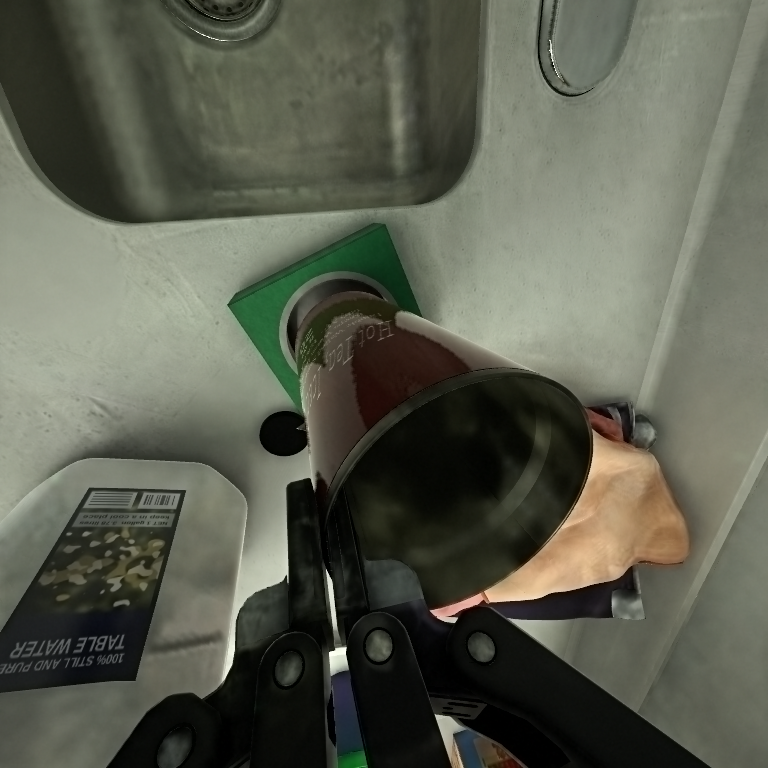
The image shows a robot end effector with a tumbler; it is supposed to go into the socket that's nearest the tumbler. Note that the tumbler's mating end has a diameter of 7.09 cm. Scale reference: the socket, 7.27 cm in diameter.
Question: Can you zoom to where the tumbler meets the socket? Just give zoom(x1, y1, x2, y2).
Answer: zoom(170, 250, 520, 600)
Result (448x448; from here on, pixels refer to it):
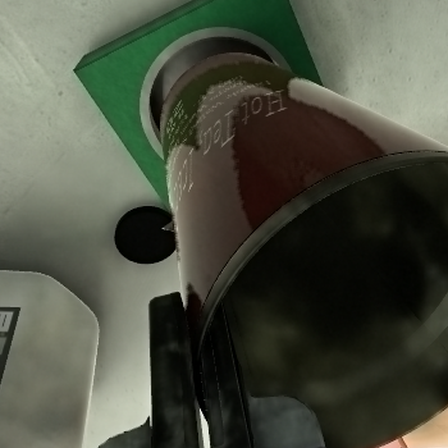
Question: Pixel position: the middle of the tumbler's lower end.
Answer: [232, 123]
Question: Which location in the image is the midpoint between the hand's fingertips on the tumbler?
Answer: [189, 312]
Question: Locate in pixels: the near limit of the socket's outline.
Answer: [193, 42]
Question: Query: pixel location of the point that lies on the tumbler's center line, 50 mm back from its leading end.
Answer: [263, 165]
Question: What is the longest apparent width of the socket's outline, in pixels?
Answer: 142 px
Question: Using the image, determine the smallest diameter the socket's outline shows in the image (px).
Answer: 136 px
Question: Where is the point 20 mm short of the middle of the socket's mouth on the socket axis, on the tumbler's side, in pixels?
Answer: [227, 122]
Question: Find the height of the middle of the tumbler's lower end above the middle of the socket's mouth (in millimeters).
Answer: 15.3 mm
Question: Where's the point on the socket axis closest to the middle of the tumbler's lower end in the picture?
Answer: [226, 118]
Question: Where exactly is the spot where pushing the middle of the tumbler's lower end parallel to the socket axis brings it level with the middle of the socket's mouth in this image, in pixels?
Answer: [227, 113]
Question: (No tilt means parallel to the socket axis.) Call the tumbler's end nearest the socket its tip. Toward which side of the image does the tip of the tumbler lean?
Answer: Left
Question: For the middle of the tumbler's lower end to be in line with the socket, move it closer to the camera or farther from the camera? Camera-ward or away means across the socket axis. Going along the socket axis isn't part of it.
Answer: closer
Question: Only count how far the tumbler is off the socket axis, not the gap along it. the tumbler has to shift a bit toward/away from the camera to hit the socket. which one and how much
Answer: toward, 3.3 mm
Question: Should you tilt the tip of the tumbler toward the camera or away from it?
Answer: away
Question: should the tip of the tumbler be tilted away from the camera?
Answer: yes
